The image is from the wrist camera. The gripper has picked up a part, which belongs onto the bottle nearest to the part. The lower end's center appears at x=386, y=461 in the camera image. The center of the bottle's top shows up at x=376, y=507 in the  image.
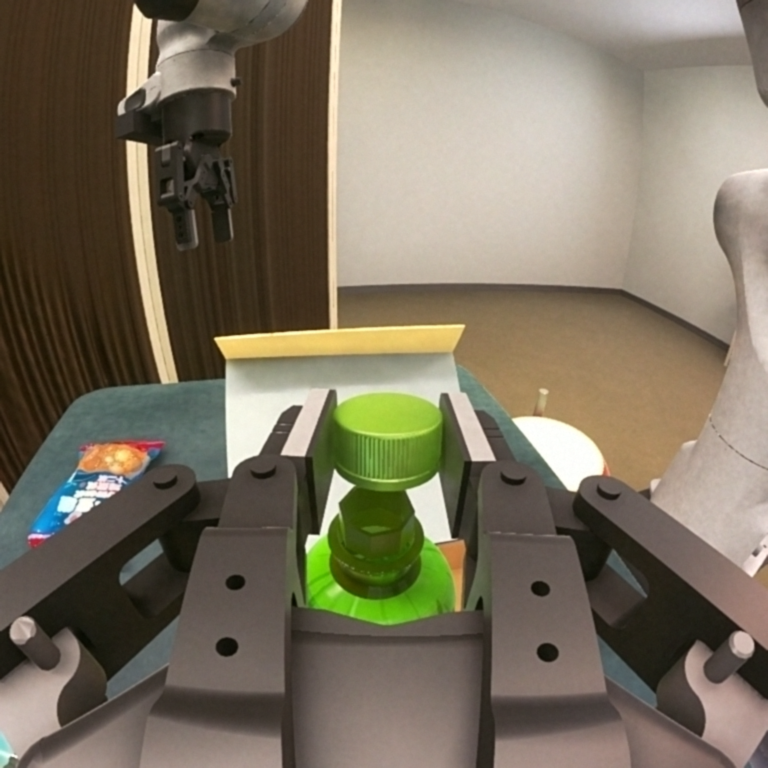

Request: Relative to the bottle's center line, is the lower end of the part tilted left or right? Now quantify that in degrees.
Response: Right, 1°
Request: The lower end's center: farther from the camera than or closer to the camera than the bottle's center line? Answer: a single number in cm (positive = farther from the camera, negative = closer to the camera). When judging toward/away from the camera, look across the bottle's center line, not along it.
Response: -0.16
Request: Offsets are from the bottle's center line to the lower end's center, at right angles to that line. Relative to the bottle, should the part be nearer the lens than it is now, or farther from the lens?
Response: Farther
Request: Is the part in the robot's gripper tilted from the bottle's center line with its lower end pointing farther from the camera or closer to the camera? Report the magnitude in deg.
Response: Closer, 10°
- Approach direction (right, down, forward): [-0.03, 0.87, 0.49]
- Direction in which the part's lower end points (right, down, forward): [-0.02, 0.94, 0.33]
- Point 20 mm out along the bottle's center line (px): x=377, y=460
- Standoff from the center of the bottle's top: 2.12 cm
